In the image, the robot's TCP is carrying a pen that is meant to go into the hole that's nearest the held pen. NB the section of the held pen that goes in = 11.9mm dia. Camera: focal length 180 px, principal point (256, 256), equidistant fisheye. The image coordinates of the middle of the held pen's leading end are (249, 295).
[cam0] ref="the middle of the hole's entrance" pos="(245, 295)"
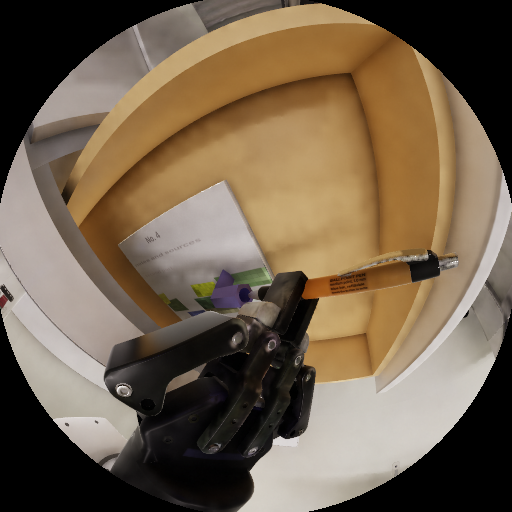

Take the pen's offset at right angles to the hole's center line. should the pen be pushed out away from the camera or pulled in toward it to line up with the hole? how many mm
pushed out away from the camera, 2.8 mm
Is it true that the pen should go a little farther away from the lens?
Yes
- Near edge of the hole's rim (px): (239, 296)
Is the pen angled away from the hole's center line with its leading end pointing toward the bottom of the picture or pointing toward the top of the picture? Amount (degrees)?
Up, 1°
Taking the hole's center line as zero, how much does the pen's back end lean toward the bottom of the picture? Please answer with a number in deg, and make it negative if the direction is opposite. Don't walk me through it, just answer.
1
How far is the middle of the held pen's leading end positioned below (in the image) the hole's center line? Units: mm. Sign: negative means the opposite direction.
0.5
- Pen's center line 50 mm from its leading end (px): (300, 290)
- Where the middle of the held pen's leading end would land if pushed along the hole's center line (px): (242, 296)
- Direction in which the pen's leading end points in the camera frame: [-0.64, 0.22, 0.74]
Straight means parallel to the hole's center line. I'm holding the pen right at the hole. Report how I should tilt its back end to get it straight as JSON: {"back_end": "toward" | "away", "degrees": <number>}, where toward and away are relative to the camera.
{"back_end": "away", "degrees": 4}
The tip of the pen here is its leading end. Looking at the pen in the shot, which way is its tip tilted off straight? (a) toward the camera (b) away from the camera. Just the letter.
b
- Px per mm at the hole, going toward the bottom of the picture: 1.2
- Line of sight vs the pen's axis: 38°
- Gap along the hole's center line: 9.1 mm
